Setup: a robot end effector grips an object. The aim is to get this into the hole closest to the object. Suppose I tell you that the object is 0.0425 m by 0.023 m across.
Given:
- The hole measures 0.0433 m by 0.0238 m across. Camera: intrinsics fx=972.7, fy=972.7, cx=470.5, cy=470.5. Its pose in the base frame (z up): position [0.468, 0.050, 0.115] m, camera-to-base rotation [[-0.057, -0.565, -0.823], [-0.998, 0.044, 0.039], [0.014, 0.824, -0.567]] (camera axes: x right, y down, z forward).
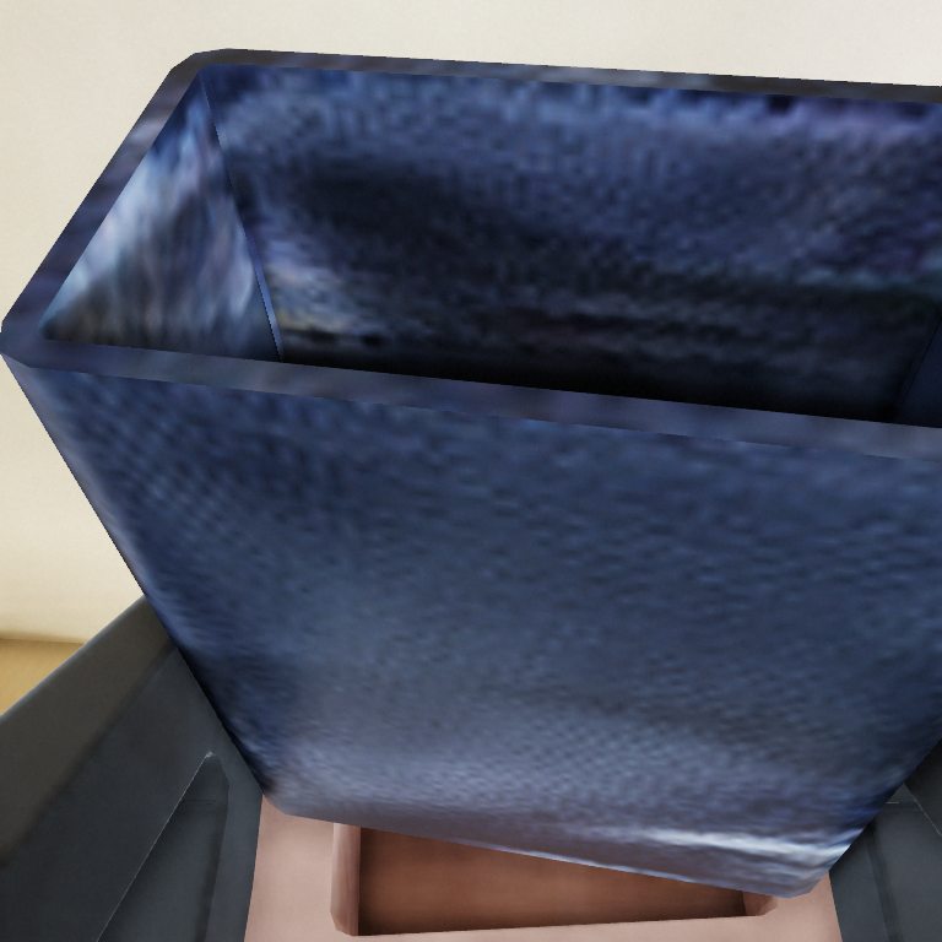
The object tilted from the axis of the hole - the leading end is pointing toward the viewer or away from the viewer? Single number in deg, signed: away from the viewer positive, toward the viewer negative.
-3
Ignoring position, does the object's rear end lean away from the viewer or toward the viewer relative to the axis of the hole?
away
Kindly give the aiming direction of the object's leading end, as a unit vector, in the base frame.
[-1.00, 0.02, 0.06]
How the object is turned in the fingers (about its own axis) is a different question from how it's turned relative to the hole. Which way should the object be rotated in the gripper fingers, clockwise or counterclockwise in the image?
Counterclockwise
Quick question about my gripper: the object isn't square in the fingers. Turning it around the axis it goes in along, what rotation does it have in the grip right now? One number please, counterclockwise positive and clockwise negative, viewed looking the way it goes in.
-9°
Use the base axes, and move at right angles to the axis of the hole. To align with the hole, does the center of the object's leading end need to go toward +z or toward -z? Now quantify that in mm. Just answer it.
0.4 mm +z
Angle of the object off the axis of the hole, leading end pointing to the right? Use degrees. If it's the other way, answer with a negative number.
-1
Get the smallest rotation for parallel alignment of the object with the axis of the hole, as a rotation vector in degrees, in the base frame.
[0, -3, 1]
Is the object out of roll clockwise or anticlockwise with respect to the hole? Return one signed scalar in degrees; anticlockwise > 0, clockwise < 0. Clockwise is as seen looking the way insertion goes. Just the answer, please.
-12
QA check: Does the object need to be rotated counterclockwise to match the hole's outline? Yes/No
Yes
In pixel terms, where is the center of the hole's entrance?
[545, 799]
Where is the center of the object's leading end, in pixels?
[546, 717]
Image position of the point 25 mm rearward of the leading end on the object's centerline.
[553, 553]
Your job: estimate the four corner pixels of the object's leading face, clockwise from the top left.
[335, 569], [805, 630], [815, 907], [261, 814]
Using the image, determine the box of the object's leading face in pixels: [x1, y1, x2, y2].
[261, 569, 815, 907]
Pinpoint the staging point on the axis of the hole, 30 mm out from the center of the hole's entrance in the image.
[548, 685]
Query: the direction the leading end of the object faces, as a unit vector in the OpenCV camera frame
[0.04, 0.61, 0.79]
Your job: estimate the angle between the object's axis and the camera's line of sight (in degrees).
24
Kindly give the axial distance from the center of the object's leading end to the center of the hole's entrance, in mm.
22.1
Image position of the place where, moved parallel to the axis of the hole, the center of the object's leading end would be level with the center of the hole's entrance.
[544, 795]
